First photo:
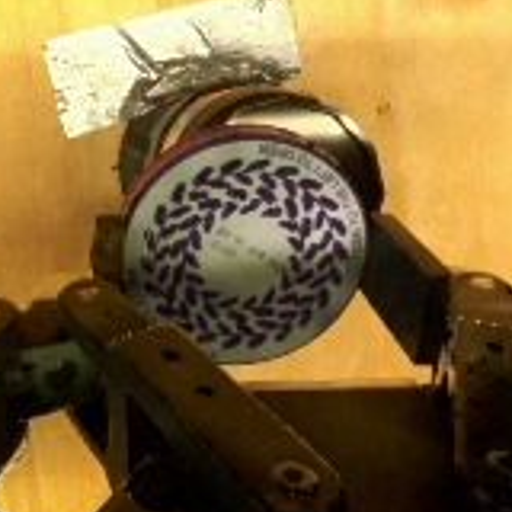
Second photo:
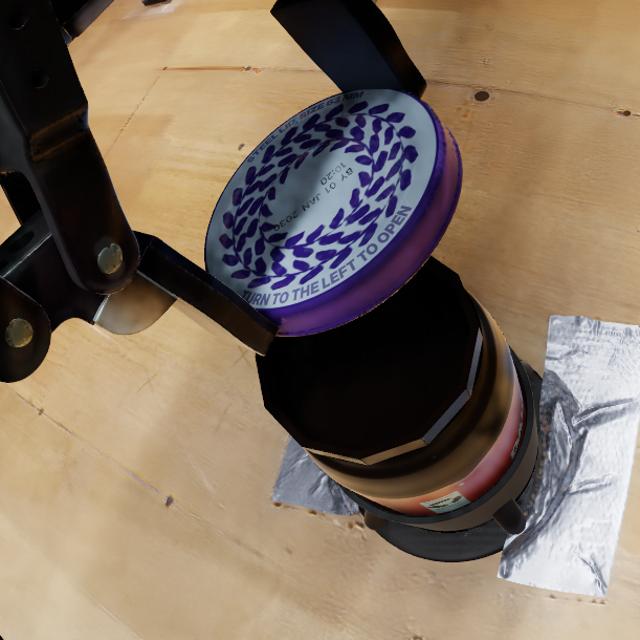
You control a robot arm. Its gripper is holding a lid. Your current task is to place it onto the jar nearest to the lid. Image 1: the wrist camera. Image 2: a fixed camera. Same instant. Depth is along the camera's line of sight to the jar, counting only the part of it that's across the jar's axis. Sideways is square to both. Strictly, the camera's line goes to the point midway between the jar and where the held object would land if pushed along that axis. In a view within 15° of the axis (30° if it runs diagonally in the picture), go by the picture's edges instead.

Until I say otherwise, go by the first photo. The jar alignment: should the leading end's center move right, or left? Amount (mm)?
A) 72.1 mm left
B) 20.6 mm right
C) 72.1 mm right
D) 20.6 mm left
B

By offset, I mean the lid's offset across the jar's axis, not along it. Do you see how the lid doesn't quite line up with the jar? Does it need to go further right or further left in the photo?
It needs to go further right.

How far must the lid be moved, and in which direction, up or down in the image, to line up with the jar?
10.1 mm up

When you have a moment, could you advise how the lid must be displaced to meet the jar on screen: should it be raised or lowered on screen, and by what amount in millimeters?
Raised, 10.1 mm

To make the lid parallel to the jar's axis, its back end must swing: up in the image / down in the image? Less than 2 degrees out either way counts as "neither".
Up

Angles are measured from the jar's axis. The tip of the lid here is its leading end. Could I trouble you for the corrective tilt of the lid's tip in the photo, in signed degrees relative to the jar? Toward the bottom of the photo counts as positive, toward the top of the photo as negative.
+13°
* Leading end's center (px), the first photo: (238, 243)
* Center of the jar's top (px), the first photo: (289, 194)
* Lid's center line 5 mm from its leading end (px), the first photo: (242, 251)
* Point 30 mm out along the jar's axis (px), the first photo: (320, 208)
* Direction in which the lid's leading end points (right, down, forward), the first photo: [-0.07, -0.33, 0.94]
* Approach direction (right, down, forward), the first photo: [-0.06, -0.11, 0.99]
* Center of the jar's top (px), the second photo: (360, 341)
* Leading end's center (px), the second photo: (332, 210)
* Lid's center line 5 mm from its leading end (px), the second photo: (320, 198)
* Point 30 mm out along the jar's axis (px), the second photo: (315, 288)
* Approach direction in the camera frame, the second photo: [0.36, 0.37, 0.86]
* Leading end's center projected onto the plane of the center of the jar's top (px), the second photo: (366, 263)
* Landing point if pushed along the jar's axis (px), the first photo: (223, 227)

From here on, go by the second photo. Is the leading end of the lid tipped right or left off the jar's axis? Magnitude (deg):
Right, 7 degrees

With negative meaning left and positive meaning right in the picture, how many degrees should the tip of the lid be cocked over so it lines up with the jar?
-7°

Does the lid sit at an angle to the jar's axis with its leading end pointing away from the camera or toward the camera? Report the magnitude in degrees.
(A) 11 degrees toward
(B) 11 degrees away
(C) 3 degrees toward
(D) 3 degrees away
A
